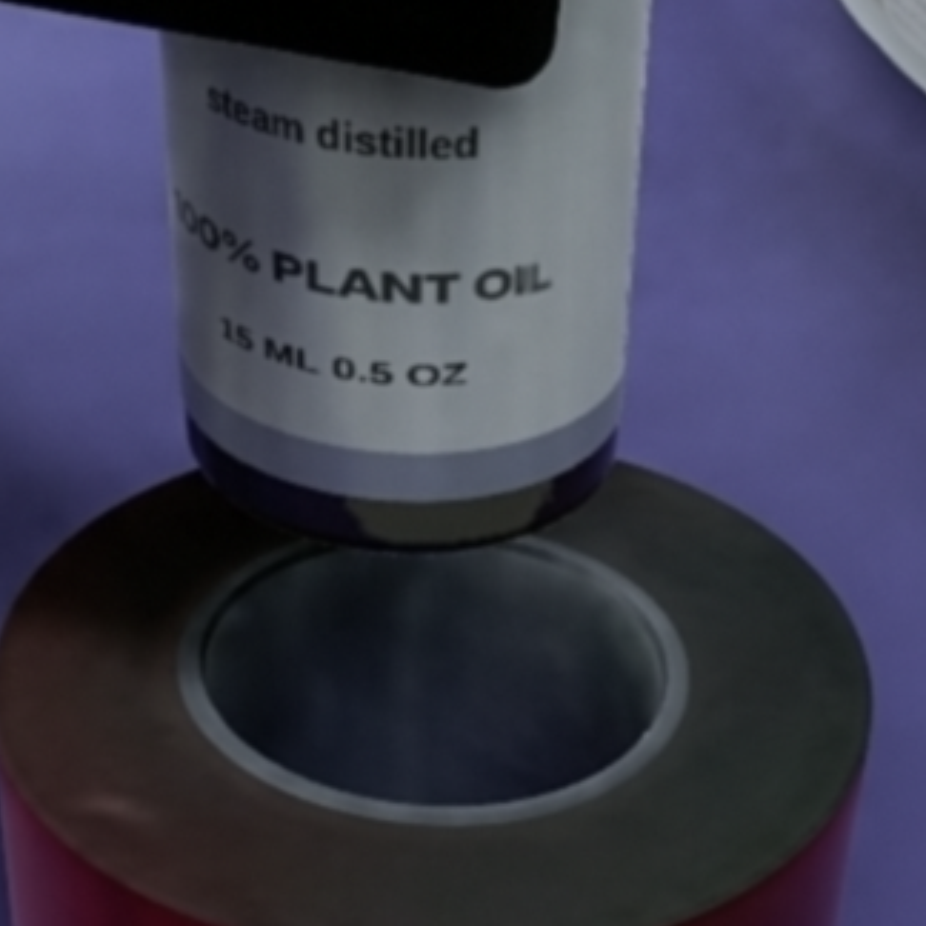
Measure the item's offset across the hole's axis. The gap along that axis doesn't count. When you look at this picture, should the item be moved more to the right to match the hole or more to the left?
right
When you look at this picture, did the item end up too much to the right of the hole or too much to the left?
left
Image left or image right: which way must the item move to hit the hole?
Image right
